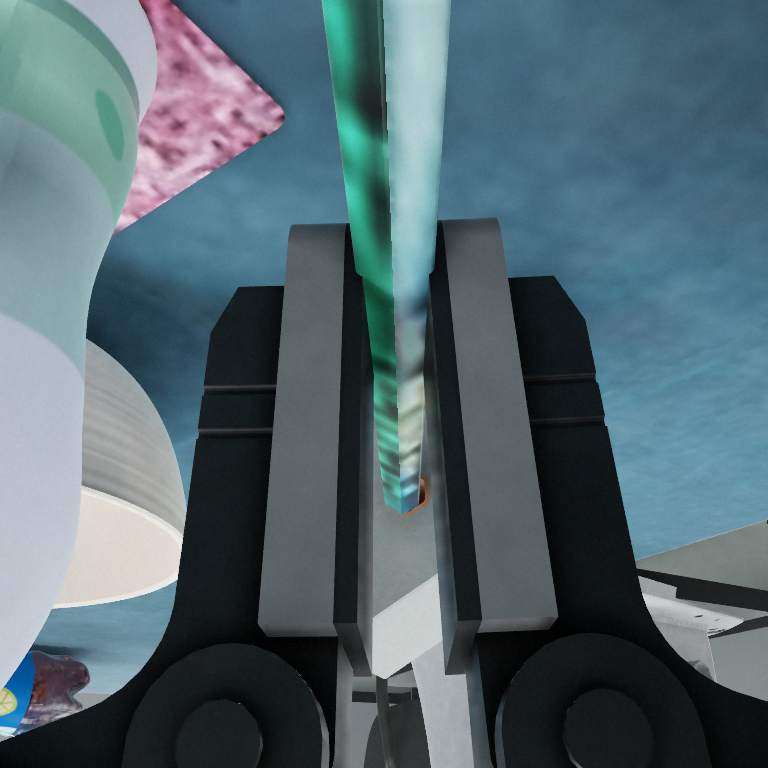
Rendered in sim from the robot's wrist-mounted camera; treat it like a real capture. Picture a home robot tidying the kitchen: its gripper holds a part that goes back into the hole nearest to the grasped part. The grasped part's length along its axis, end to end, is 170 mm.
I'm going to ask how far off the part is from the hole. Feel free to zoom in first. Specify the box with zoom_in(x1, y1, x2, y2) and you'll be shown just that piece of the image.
zoom_in(300, 400, 440, 540)
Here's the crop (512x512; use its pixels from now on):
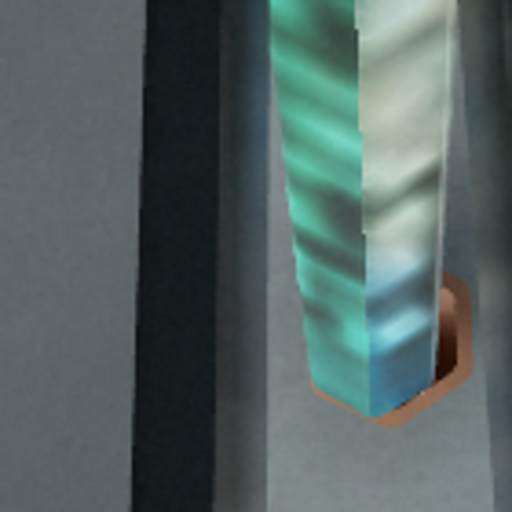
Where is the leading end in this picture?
(372, 351)
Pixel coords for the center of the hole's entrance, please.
(390, 337)
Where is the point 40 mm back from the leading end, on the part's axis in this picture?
(365, 130)
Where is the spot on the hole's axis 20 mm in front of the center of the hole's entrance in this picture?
(287, 200)
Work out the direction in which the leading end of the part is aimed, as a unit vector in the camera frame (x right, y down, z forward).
[0.03, 0.37, 0.93]
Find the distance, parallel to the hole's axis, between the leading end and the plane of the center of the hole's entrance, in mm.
3.4 mm
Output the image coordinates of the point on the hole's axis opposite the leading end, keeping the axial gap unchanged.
(374, 316)
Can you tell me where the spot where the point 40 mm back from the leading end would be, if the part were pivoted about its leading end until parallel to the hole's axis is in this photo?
(125, 34)
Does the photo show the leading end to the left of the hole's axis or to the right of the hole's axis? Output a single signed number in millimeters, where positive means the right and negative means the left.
-0.1
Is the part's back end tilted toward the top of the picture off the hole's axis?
No
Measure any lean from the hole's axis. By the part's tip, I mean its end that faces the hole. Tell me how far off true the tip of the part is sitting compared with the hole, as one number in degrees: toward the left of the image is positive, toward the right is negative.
14.6°
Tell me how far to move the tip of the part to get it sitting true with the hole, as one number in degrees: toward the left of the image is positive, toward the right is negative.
-14.6°
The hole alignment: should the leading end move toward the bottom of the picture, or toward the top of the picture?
Up
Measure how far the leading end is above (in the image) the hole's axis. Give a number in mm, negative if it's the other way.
-2.0
